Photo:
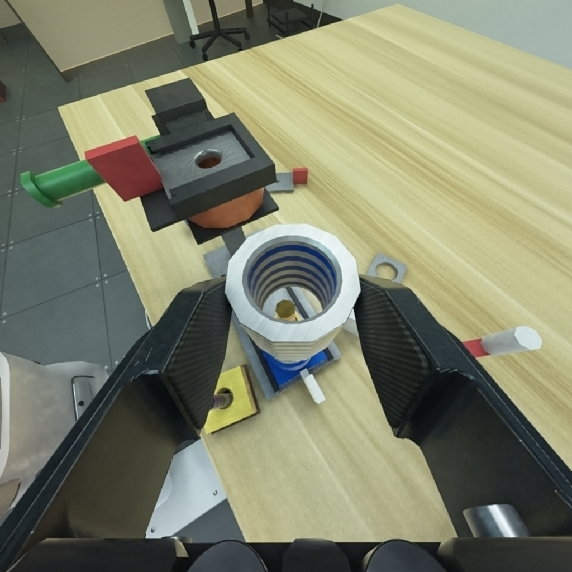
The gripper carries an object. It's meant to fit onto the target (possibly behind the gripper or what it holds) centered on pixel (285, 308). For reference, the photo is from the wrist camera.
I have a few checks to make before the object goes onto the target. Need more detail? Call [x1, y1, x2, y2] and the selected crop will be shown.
[230, 270, 370, 410]
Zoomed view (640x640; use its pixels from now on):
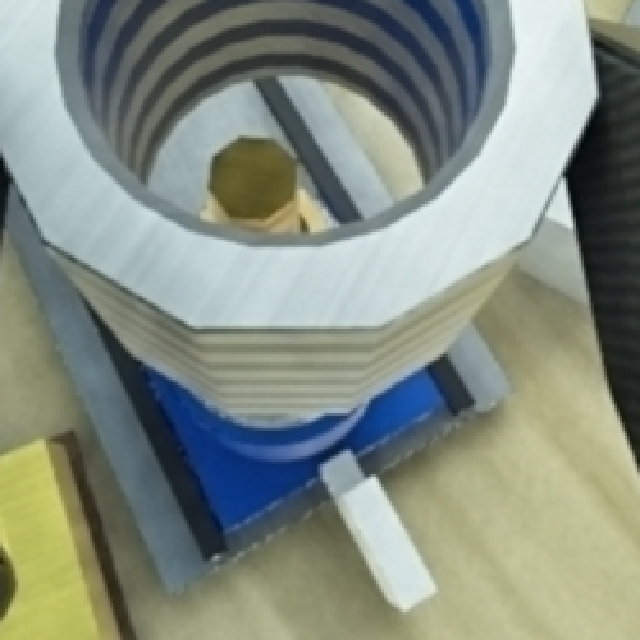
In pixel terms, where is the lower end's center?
(285, 205)
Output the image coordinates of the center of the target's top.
(253, 177)
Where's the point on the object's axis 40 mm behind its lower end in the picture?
(283, 49)
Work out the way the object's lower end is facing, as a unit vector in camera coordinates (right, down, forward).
[0.03, 0.43, 0.90]
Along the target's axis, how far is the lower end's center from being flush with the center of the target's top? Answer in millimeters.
10.9 mm
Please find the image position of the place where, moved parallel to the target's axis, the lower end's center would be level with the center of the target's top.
(286, 231)
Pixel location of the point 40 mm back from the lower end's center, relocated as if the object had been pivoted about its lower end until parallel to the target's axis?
(278, 53)
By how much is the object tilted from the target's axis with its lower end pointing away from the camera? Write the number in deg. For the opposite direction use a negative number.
-1
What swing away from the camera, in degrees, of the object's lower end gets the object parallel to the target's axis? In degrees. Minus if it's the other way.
1
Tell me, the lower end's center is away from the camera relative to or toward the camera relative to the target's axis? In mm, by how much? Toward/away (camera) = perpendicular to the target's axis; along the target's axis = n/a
Toward, 7.5 mm
